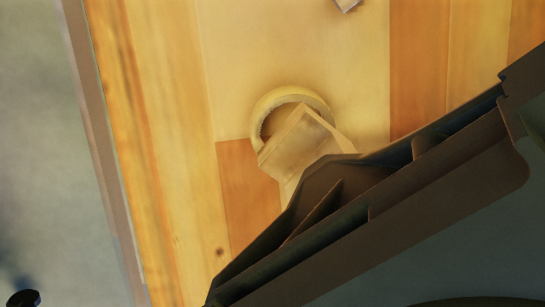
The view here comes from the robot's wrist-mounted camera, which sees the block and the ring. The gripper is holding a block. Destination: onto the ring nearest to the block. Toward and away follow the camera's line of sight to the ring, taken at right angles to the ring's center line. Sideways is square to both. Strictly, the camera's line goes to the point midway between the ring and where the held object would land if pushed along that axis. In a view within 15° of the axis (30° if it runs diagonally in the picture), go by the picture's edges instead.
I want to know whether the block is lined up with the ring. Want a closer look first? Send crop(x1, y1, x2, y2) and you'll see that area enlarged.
crop(180, 20, 370, 210)
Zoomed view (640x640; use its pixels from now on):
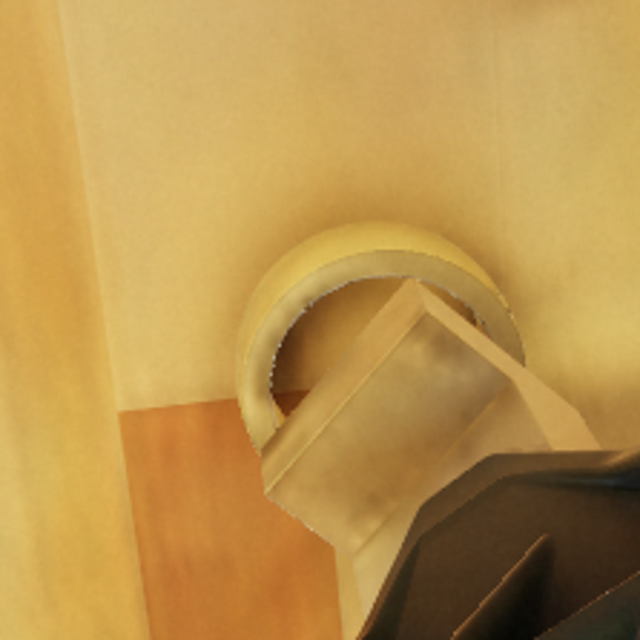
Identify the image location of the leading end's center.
(418, 430)
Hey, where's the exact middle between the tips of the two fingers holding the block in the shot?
(515, 527)
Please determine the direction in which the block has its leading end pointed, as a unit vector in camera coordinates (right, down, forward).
[-0.07, -0.36, 0.93]
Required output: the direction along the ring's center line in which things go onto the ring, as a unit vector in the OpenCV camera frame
[-0.09, -0.37, 0.92]
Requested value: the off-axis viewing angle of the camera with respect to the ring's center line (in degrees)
21
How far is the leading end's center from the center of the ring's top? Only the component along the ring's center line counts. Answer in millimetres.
23 mm
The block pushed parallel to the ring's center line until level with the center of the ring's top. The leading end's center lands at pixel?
(394, 370)
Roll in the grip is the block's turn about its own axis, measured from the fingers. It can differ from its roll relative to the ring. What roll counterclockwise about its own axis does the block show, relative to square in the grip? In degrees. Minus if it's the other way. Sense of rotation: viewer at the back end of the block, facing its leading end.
3
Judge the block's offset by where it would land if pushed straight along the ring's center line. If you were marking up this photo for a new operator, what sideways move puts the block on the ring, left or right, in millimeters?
Left, 2 mm
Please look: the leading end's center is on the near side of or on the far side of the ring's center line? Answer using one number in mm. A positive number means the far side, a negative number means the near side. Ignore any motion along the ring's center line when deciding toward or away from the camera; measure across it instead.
-2
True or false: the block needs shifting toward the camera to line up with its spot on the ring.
False
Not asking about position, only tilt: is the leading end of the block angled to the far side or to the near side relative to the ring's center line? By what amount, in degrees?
1° to the far side
